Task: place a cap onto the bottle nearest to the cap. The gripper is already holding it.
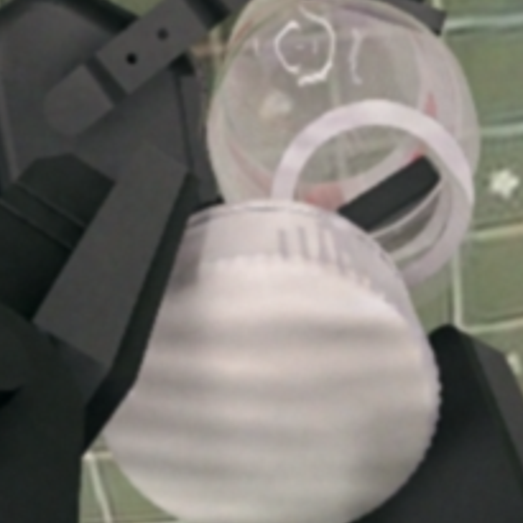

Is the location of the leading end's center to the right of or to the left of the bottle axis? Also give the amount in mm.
17 mm left
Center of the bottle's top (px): (373, 203)
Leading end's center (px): (266, 336)
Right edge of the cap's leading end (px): (409, 302)
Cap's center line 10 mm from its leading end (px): (267, 385)
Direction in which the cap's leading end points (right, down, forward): [-0.08, -0.16, 0.98]
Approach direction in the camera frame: [-0.08, -0.16, 0.98]
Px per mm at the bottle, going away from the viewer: 5.9
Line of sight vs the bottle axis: 20.0°
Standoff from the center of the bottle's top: 44 mm
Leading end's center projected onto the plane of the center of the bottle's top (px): (262, 208)
